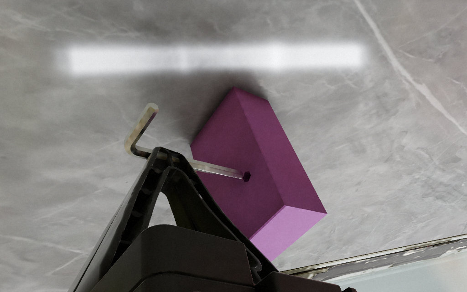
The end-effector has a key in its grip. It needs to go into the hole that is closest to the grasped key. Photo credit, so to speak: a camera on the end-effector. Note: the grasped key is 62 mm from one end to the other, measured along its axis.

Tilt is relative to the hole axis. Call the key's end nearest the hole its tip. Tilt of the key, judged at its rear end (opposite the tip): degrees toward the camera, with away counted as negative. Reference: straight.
5°

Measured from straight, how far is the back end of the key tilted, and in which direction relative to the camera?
5°, toward the camera

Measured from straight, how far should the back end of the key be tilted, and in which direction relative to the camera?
5°, away from the camera
